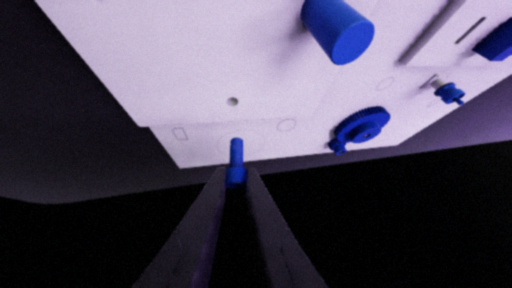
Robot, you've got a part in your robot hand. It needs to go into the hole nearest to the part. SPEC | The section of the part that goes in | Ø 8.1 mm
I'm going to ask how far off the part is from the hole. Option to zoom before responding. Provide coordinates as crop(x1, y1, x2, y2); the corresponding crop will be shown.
crop(170, 80, 290, 200)
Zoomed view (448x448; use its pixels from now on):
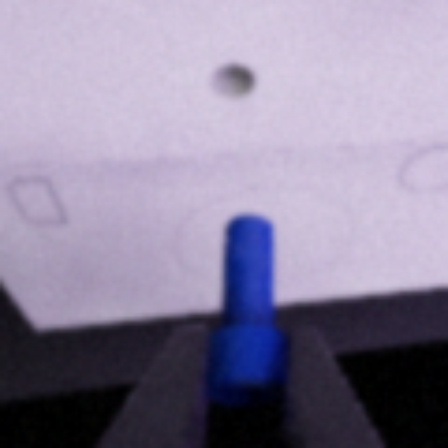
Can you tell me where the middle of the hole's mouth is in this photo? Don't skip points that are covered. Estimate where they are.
[232, 82]
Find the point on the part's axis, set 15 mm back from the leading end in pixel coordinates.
[248, 308]
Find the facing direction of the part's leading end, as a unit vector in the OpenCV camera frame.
[-0.05, -0.84, 0.55]
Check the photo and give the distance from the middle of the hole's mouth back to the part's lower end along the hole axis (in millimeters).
37.6
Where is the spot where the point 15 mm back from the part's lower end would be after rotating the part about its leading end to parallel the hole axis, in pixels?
[259, 308]
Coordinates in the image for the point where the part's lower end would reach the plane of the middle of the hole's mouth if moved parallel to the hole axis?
[230, 74]
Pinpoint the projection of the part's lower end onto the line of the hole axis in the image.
[252, 235]
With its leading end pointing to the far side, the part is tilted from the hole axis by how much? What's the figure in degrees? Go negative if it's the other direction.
1.1
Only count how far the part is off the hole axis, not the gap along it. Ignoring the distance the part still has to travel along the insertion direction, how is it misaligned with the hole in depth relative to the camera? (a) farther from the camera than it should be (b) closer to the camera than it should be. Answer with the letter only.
b
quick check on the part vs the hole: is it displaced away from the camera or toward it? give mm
toward the camera, 2.2 mm
